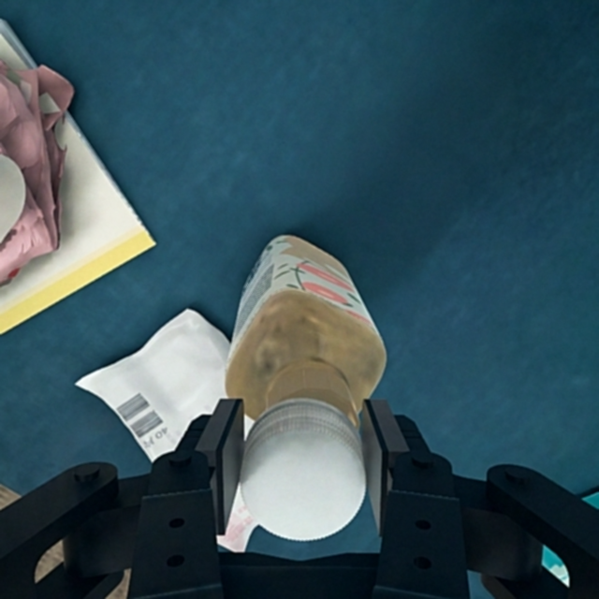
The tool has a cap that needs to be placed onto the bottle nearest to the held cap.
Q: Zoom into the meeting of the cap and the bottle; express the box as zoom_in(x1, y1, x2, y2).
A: zoom_in(240, 370, 430, 560)
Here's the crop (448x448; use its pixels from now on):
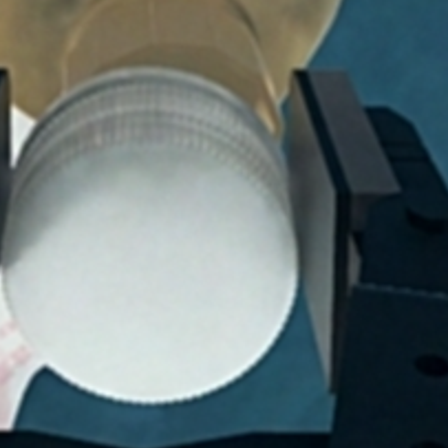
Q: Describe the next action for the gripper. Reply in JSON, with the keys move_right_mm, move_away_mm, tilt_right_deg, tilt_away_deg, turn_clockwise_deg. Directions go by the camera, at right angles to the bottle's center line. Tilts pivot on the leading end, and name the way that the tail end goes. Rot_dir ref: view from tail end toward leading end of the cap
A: {"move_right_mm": 3.8, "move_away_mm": -2.0, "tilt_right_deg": 3, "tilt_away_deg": 6, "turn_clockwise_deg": 0}
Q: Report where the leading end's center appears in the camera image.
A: [149, 196]
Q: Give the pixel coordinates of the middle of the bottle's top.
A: [171, 143]
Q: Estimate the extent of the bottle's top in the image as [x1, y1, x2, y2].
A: [59, 42, 283, 237]
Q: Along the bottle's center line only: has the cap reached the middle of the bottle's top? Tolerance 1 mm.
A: No
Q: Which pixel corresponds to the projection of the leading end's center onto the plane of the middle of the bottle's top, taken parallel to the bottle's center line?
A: [146, 157]
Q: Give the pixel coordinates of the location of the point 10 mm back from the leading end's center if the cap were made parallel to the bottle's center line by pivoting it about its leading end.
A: [153, 243]
